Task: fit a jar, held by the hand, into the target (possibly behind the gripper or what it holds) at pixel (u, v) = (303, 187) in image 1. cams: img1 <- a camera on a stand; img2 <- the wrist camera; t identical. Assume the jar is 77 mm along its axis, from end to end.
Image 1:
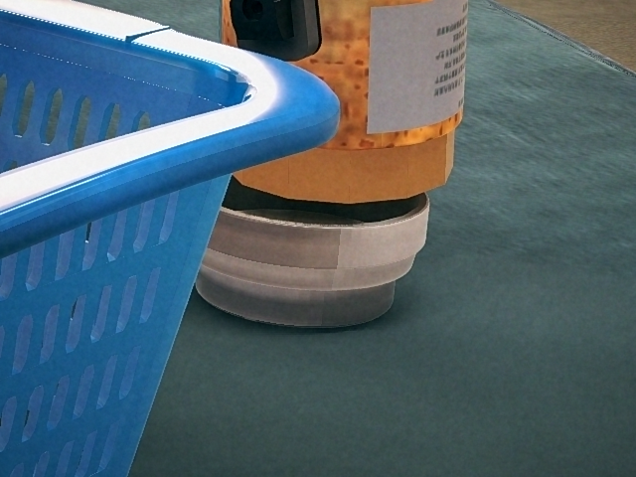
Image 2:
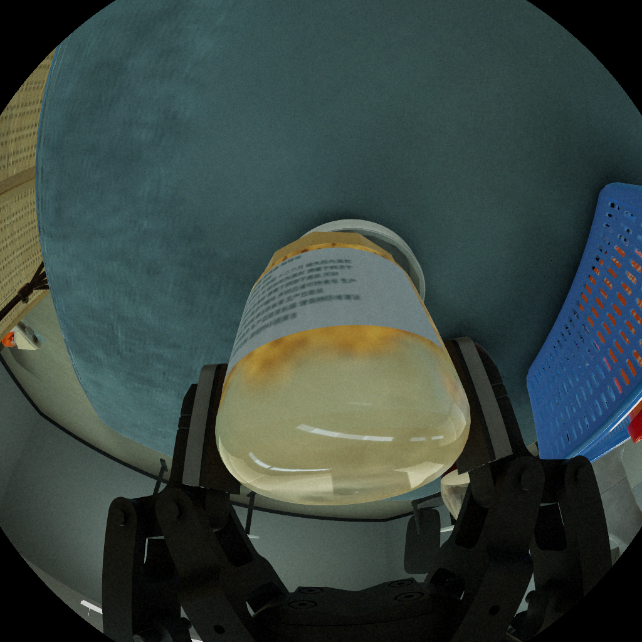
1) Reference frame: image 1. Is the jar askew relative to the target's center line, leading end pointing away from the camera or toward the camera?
Away
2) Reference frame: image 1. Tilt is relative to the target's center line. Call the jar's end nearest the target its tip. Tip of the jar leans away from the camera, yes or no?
Yes
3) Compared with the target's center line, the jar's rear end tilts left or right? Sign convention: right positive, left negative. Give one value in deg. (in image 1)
-4
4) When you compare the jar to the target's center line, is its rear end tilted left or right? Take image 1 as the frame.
Left
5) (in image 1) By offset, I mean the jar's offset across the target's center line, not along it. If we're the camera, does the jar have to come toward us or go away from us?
toward us
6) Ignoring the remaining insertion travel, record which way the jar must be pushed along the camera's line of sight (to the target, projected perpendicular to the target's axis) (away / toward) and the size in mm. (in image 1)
Toward, 4.7 mm
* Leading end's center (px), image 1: (339, 166)
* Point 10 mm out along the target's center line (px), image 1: (306, 152)
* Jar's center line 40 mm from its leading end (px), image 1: (342, 25)
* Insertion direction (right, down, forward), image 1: [-0.09, 0.95, 0.31]
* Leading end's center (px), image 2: (331, 299)
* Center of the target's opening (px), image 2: (351, 301)
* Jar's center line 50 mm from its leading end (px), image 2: (340, 401)
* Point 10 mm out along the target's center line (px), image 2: (352, 314)
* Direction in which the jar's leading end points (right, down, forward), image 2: [-0.03, -0.66, 0.75]
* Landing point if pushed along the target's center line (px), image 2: (331, 291)
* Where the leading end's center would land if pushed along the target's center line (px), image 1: (337, 186)
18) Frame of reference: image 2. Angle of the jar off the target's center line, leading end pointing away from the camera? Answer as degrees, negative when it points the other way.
-2
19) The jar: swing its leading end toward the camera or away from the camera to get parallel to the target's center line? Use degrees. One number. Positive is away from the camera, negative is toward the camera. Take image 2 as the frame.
2
